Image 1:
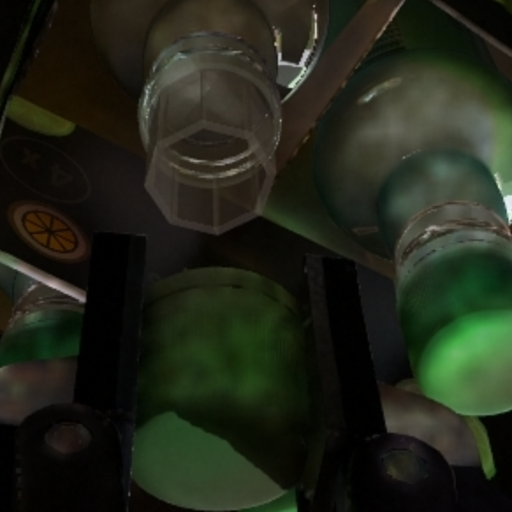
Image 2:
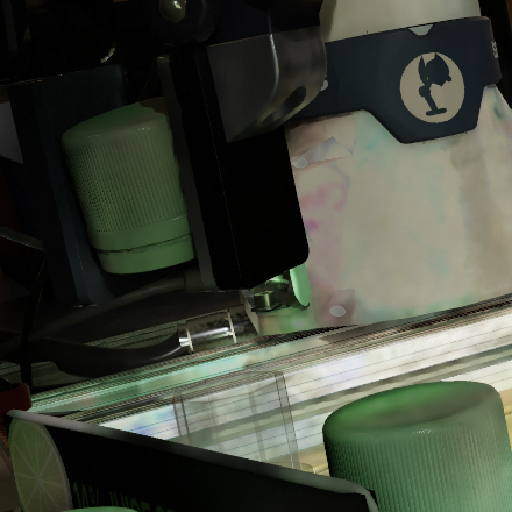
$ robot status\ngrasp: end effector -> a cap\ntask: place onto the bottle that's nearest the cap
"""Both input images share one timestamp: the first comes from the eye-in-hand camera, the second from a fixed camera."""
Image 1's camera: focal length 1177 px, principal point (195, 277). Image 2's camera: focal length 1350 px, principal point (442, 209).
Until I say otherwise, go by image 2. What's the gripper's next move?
Swing the cap's back end 6 degrees right and 9 degrees to the far side, pivoting on its leading end. Move the cap 3.7 mm right and 8.3 mm to the far side. Then push it straight on.
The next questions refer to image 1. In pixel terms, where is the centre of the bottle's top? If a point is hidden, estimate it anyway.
(210, 179)
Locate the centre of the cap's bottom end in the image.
(217, 328)
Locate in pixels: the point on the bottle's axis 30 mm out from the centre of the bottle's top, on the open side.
(210, 289)
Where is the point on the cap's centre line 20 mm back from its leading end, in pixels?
(216, 442)
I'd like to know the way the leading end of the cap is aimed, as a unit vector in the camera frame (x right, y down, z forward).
[0.02, -0.71, 0.71]
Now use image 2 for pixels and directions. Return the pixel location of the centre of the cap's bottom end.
(177, 244)
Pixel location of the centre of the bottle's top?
(228, 386)
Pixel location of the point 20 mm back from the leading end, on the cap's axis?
(140, 129)
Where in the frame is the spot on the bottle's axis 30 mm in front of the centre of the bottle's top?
(194, 217)
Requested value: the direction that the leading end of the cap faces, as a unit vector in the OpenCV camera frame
[0.24, 0.93, 0.27]
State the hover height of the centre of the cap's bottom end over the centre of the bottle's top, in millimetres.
26.8 mm
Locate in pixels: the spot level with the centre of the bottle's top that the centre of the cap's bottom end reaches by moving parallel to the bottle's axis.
(208, 401)
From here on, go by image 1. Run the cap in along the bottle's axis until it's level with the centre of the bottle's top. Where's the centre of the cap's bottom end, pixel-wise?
(216, 228)
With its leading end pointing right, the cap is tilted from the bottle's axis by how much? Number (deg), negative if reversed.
1
